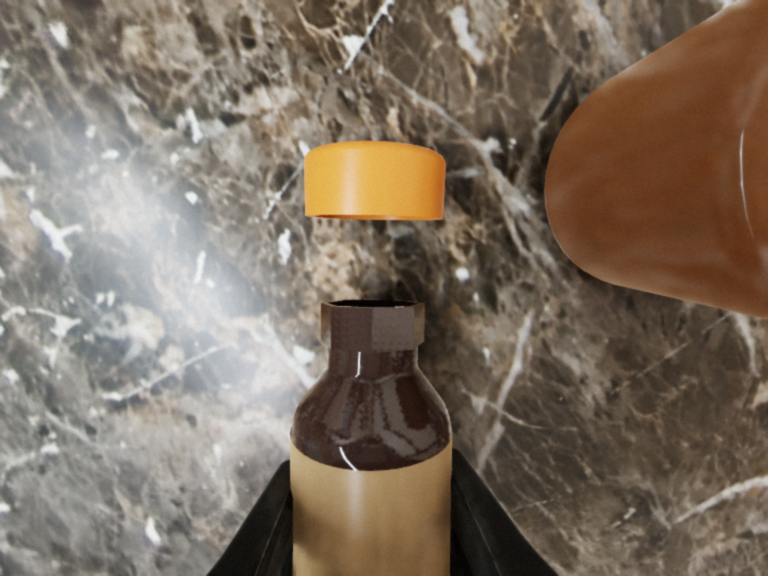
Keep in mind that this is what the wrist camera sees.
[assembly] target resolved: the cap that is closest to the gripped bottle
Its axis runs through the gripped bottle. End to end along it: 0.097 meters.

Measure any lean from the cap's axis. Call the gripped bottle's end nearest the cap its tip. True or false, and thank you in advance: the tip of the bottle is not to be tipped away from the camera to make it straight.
True

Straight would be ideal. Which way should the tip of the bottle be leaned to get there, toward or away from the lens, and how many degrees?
Toward the lens, 8°
